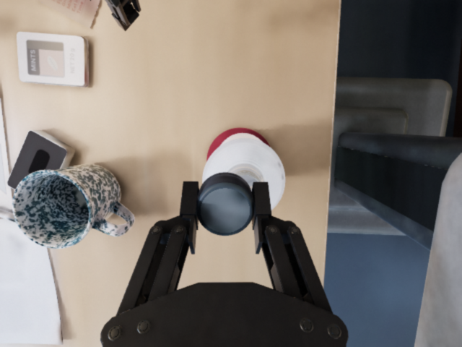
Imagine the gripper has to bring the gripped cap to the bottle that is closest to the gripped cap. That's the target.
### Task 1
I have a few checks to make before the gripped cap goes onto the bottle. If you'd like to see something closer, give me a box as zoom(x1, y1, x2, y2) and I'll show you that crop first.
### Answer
zoom(150, 110, 290, 250)
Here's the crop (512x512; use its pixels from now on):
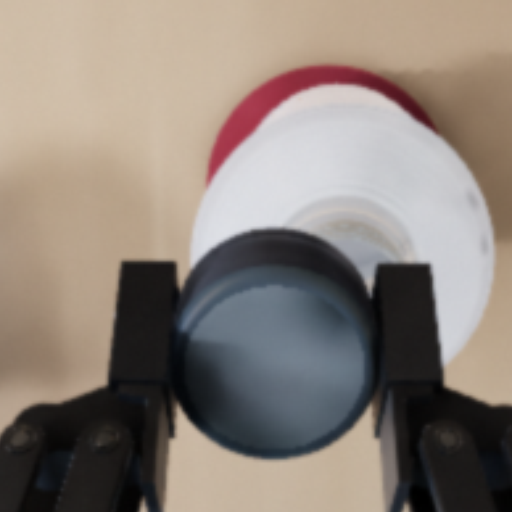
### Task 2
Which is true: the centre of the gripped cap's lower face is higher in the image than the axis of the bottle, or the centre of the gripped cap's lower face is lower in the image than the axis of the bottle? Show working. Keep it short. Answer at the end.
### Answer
Leading end at [274, 319], bottle at [344, 299]
Gap along the axis ≈ 25.0 mm
Pushed straight on, it lands at [282, 283]
Its miss has a component of 15.5 px up in the image
Scale that way ≈ 5.36 px/mm
Offset = 15.5 / 5.36 = 2.9 mm
So: Higher
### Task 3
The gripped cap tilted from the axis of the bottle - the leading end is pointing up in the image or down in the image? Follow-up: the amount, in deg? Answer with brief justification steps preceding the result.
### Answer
Leading end at [274, 319]
10 mm back along its center line: [274, 346]
If it were straight, that would be at [270, 337]
The difference has a component of 9.4 px down in the image
At about 6.57 px/mm, that's 9.4 / 6.57 = 1.4 mm
Its tail end leans asin(1.4 / 10) = 8° that way, so its leading end points up in the image
So: 8° up
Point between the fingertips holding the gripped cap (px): [275, 301]
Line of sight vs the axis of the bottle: 14°
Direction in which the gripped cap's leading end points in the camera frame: [-0.02, -0.31, 0.95]
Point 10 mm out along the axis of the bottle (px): [345, 313]
